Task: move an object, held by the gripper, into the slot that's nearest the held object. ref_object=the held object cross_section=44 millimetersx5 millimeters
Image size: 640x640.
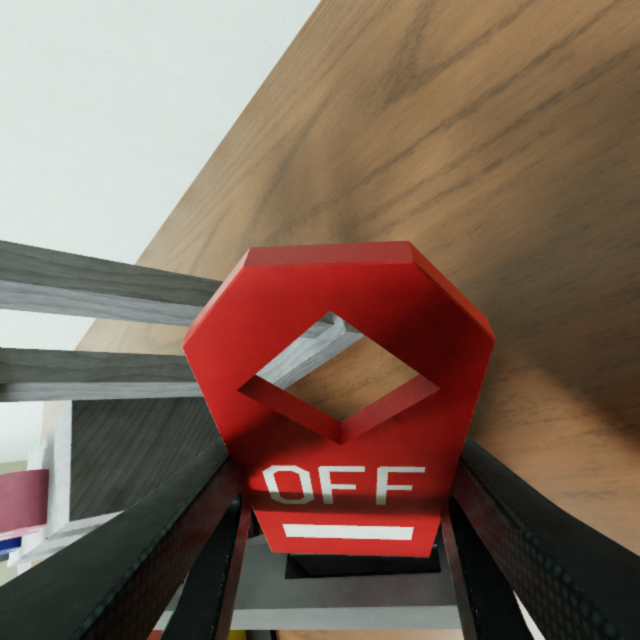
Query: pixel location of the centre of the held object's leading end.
[349, 545]
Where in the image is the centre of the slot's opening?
[358, 562]
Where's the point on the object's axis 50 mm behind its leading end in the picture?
[342, 450]
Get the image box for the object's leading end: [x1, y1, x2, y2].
[271, 533, 430, 557]
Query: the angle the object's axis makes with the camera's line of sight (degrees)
19 degrees
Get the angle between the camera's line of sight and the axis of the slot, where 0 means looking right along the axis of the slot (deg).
24 degrees
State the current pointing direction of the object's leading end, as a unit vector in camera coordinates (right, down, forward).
[0.08, 0.76, 0.65]
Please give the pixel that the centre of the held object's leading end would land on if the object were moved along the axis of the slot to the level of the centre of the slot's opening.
[356, 553]
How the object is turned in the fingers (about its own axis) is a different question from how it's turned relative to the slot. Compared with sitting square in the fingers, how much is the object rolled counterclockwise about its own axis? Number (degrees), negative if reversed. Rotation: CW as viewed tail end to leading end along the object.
-1
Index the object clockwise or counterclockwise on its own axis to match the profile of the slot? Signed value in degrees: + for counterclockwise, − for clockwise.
-1
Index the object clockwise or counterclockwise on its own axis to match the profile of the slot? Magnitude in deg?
Clockwise, 1 degree
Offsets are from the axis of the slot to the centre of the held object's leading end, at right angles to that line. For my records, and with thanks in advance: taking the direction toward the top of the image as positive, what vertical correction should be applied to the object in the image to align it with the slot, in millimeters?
-2.3 mm
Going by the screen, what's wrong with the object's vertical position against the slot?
It's high
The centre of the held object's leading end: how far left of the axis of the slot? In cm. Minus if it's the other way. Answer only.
0.04
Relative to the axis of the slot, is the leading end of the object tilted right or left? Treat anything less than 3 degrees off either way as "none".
Left
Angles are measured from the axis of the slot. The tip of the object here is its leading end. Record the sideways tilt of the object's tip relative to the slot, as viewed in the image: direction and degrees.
Left, 16°
